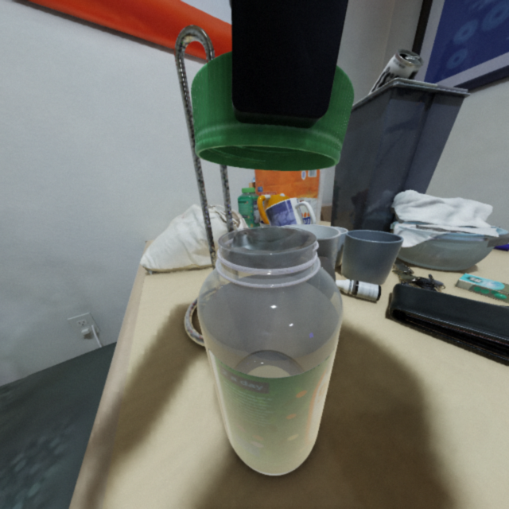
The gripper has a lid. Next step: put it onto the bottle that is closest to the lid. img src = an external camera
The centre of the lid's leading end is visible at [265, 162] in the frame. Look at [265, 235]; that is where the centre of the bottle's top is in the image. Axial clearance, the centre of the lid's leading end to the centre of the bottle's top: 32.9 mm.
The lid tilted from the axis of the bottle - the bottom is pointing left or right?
Left

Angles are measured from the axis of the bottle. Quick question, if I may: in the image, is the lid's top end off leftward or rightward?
It is off 6° rightward.

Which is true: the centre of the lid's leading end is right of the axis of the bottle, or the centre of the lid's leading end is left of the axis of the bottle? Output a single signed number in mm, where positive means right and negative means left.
0.7

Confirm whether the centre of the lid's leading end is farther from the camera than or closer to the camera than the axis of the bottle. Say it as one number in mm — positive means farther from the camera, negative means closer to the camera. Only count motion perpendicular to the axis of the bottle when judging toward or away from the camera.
2.4

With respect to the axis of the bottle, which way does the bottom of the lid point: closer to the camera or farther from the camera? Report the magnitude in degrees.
Farther, 1°

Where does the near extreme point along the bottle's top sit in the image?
[266, 253]

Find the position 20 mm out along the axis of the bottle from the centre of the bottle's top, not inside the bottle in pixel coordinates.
[265, 193]

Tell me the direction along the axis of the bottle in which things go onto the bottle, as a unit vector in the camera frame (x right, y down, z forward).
[0.05, 0.93, 0.38]

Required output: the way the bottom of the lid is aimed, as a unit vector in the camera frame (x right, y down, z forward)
[-0.06, 0.92, 0.40]

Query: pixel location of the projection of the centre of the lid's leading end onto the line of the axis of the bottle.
[264, 161]

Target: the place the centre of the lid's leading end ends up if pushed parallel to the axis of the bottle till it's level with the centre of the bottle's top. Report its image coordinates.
[267, 234]
